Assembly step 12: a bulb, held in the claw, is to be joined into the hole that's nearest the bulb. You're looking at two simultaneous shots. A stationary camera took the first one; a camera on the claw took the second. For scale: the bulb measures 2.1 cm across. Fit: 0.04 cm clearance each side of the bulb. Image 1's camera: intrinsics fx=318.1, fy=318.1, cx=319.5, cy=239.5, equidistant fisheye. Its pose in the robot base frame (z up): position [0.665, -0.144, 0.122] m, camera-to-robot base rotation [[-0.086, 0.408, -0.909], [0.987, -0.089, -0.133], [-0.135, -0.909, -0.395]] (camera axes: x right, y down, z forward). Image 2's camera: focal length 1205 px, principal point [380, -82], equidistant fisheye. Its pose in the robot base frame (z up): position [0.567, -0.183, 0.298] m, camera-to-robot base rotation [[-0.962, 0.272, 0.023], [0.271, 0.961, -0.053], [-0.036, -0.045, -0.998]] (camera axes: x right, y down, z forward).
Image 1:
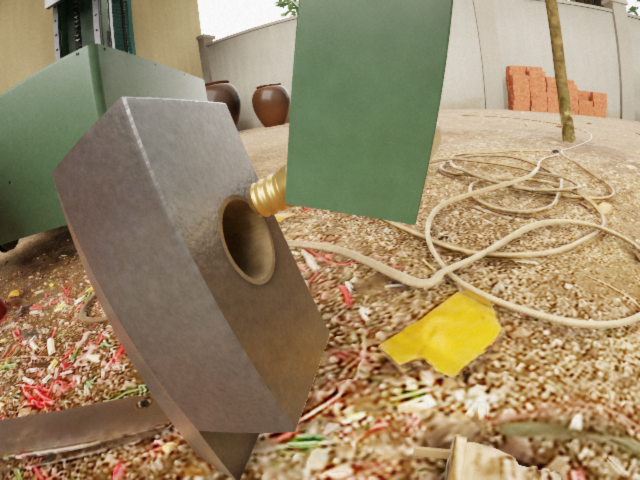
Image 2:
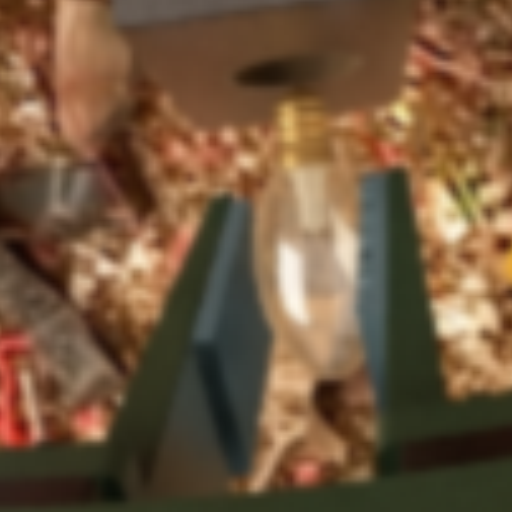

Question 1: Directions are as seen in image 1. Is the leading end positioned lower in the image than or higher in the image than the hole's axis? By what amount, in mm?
higher, 8 mm
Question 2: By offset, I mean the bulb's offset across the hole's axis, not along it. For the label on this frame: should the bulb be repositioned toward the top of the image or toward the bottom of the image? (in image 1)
Bottom
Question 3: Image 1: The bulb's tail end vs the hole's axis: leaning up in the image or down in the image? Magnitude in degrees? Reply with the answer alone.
up, 1°
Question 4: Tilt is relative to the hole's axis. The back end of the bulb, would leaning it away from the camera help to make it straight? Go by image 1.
Yes
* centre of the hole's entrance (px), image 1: [249, 238]
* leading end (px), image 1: [251, 203]
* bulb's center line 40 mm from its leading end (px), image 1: [406, 139]
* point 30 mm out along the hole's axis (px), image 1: [358, 197]
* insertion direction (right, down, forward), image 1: [-0.89, 0.30, 0.33]
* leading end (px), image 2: [297, 88]
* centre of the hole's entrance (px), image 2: [295, 71]
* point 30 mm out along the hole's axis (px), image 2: [320, 244]
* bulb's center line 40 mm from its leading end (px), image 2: [327, 332]
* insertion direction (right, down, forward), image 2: [-0.16, -0.93, 0.33]
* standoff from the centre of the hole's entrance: 5 mm
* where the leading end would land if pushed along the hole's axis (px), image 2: [293, 60]
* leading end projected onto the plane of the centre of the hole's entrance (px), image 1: [236, 210]
